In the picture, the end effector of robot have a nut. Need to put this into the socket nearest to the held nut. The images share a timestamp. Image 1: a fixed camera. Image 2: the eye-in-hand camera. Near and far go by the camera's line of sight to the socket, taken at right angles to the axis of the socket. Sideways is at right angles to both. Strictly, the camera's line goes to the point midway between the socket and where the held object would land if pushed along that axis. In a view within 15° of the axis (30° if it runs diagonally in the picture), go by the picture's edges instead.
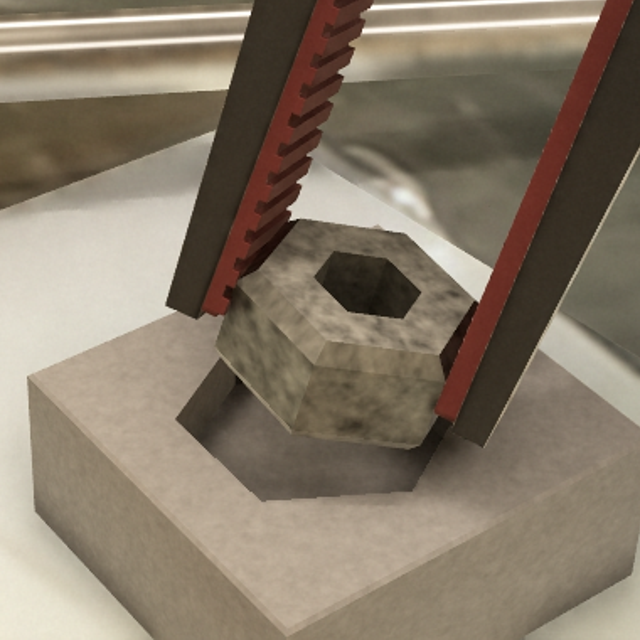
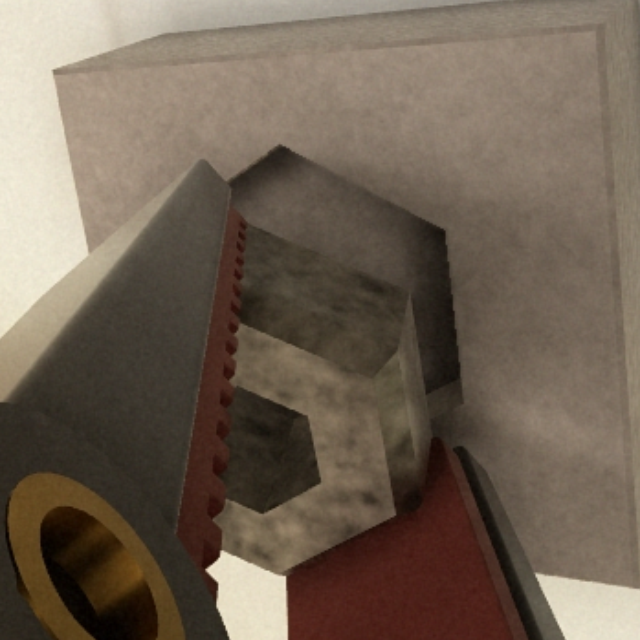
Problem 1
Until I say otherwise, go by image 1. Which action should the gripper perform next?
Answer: Tilt the nut's tail end 13.2° to the left, pivoting on its leading end. Move the nut 1.9 mm to the left. Then push it straight in.
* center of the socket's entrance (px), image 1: (320, 410)
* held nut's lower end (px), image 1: (336, 373)
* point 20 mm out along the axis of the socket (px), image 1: (326, 296)
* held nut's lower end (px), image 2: (282, 361)
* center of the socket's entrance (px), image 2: (303, 312)
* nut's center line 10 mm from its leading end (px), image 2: (261, 416)
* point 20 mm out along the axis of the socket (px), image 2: (223, 393)
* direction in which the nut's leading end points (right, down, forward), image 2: [0.23, -0.39, 0.89]
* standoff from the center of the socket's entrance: 7.9 mm
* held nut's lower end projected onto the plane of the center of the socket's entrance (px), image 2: (310, 331)
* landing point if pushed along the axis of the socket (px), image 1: (333, 417)
